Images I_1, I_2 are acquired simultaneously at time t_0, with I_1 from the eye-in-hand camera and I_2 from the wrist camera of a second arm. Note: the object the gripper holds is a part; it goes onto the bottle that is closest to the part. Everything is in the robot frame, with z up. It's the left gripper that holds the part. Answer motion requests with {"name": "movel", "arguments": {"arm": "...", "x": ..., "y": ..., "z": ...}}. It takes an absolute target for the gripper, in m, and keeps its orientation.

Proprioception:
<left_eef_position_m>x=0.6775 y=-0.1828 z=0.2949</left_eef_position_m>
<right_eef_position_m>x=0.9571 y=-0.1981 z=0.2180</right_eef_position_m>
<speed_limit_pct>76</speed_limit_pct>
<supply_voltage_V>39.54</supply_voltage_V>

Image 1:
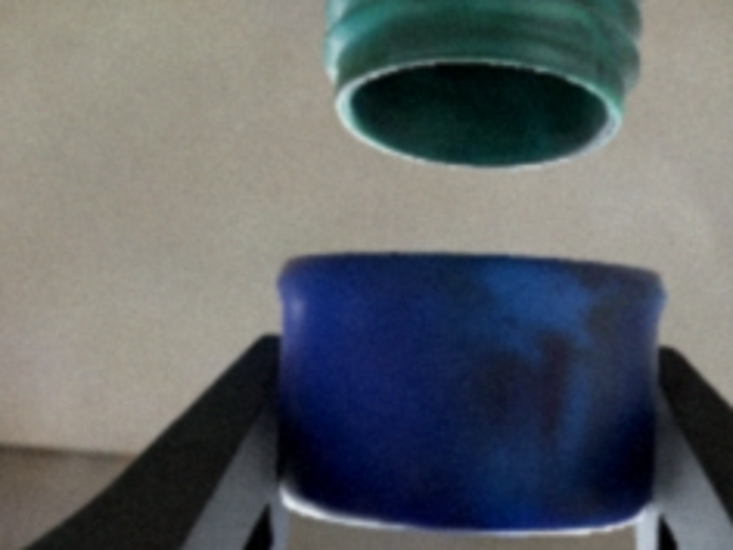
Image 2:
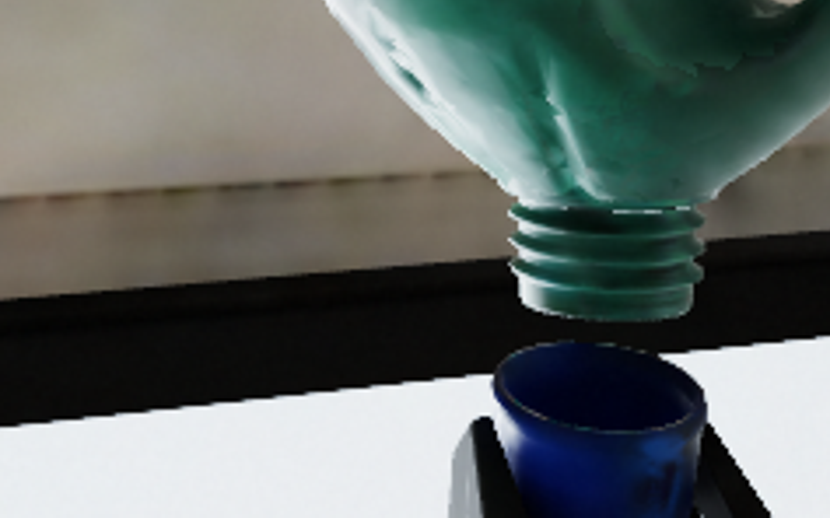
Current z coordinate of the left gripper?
0.2949 m
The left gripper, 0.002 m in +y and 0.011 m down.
{"name": "movel", "arguments": {"arm": "left", "x": 0.6775, "y": -0.1808, "z": 0.2839}}
